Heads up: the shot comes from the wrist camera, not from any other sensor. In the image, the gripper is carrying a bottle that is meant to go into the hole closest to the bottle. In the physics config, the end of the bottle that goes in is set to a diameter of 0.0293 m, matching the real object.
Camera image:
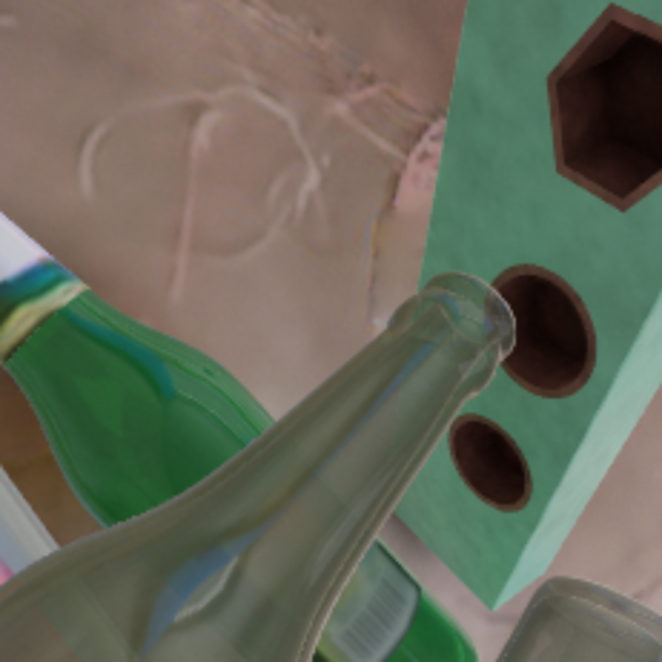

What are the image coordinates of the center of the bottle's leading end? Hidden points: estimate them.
(473, 311)
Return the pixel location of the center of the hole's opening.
(536, 334)
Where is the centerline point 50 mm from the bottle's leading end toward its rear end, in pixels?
(347, 452)
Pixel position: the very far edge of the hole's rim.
(500, 353)
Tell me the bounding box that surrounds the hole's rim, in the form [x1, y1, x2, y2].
[491, 275, 587, 389]
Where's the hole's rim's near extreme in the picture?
(578, 311)
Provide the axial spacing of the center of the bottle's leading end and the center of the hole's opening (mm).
19 mm
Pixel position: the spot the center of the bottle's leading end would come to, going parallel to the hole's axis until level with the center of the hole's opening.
(527, 281)
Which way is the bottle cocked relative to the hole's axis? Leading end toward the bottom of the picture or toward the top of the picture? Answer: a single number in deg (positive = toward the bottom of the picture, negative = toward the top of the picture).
-16
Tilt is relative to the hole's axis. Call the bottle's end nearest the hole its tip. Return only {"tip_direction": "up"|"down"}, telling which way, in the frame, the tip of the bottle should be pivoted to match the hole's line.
{"tip_direction": "down"}
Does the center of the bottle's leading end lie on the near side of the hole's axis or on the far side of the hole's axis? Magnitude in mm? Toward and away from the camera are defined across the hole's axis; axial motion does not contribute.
near side, 6 mm
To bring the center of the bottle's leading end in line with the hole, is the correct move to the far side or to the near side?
far side
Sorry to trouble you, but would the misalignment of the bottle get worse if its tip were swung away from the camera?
No
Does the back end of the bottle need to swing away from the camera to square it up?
No
